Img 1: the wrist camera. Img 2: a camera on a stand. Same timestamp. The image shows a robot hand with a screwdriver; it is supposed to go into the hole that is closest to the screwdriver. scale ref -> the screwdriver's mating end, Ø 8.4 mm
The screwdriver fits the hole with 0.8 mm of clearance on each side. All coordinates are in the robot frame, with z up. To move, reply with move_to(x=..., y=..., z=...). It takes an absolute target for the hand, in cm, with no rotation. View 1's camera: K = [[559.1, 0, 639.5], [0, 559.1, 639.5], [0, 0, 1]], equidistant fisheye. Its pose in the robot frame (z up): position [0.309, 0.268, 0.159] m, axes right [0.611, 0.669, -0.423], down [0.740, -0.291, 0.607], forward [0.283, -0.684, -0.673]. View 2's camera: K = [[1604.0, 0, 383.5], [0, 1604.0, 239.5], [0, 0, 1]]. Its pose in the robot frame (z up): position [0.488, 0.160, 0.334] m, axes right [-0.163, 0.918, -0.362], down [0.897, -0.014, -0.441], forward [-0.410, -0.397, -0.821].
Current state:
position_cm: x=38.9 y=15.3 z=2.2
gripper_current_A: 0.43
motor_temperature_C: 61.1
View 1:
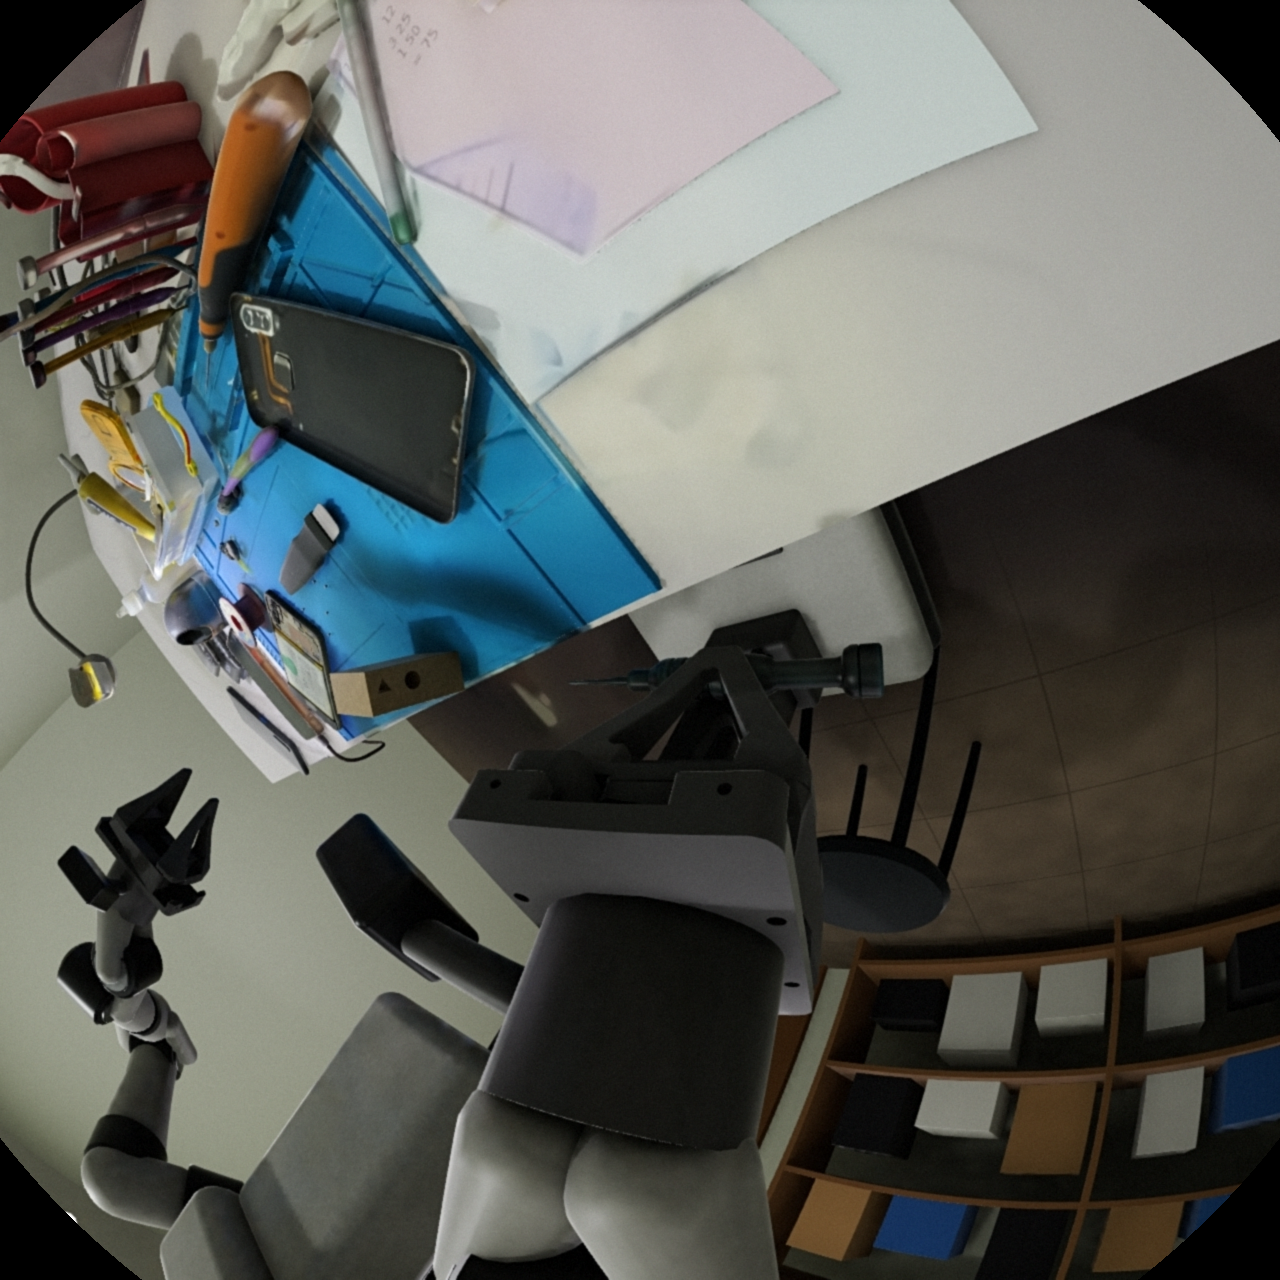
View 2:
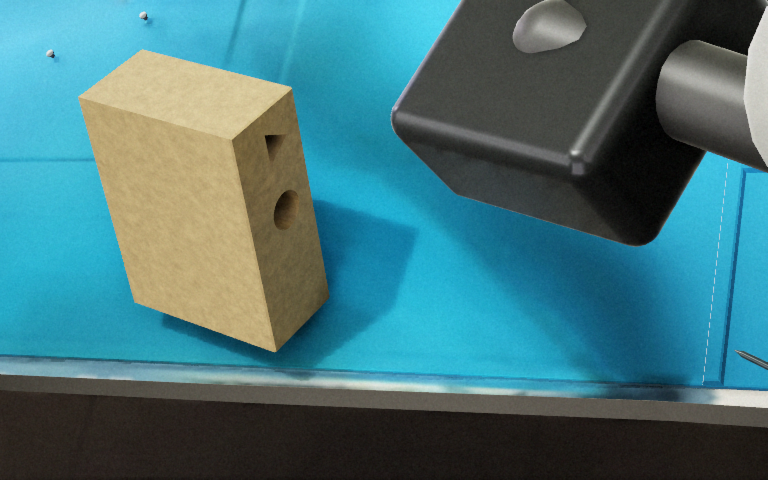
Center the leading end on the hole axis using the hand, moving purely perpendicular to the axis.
move_to(x=38.8, y=15.3, z=2.0)
